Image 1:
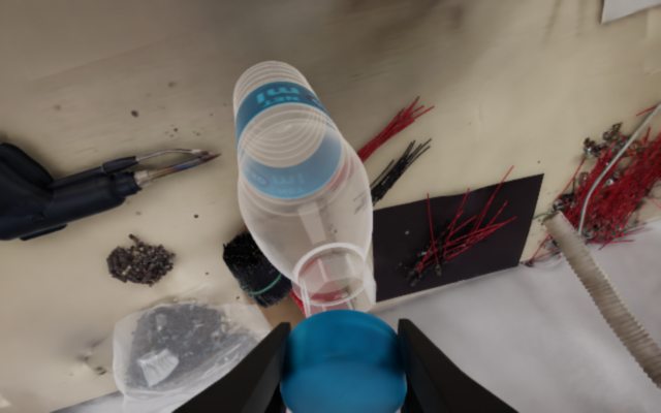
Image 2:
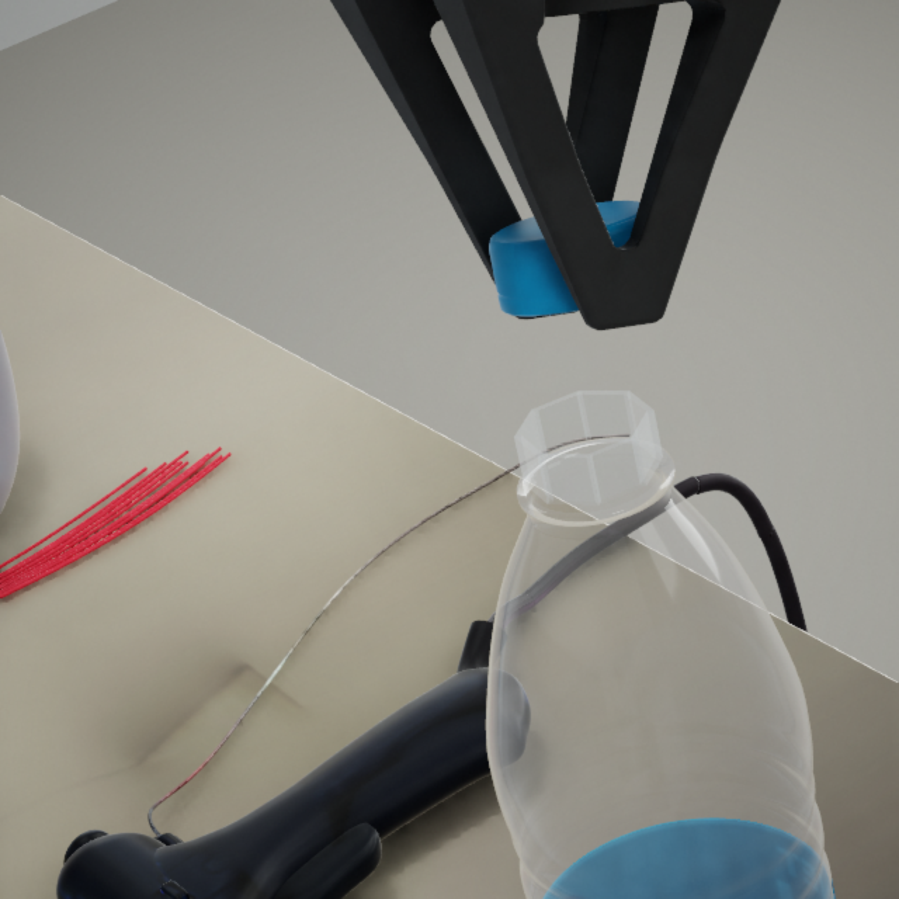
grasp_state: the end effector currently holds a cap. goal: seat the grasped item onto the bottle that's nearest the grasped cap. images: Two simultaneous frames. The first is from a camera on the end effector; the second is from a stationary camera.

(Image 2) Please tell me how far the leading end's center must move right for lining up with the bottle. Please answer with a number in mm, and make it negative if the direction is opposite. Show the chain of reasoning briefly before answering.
Leading end at (584, 293), bottle at (583, 423)
Gap along the axis ≈ 23.4 mm
Pushed straight on, it lands at (606, 399)
Its miss has a component of 26.8 px right
Scale that way ≈ 5.19 px/mm
Offset = 26.8 / 5.19 = 5.2 mm
=> -5.2
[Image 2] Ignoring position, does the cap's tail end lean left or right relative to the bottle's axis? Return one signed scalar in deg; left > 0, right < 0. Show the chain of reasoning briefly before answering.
Leading end at (584, 293)
10 mm back along its center line: (574, 242)
If it were straight, that would be at (575, 246)
The difference has a component of 0.3 px left
At about 5.28 px/mm, that's 0.3 / 5.28 = 0.1 mm
Its tail end leans asin(0.1 / 10) = 1° that way, so its leading end points right
=> +1
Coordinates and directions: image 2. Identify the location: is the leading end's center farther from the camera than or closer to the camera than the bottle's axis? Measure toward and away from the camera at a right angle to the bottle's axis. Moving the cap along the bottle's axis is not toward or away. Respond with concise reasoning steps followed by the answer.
Image 2: leading end at (584, 293), bottle at (583, 423)
Image 1: leading end at (342, 350), bottle at (341, 302)
Let g be the gap along the axis, d the offset away from image 2's camera, and s the offset to the right in image 2
s ≈ 5.2 mm
In image 2 it looks 24.3 mm out along the axis: 0.88 g + 0.48 d = 24.3
In image 1 it looks -4.0 mm across the axis (right is positive): -0.85 d + 0.53 s = -4.0
Solving: g = 23.3 mm, d = 7.9 mm
=> Farther
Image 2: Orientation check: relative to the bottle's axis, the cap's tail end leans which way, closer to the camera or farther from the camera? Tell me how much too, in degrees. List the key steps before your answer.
If it were straight, the cap would be seen about 64° from end-on
It's seen about 79° from end-on
Its tail end leans 79 - 64 = 15° farther from the camera, so its leading end points closer to the camera
=> 15° farther
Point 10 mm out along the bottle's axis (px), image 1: (349, 325)
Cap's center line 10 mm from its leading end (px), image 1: (343, 382)
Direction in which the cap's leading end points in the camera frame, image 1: [0.02, -0.50, 0.87]
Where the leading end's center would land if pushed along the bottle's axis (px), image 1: (324, 290)
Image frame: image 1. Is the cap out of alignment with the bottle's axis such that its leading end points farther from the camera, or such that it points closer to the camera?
Farther
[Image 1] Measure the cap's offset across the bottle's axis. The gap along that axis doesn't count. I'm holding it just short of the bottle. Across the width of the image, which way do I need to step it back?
To the right.
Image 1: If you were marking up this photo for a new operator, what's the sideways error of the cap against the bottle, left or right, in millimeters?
Left, 4.1 mm
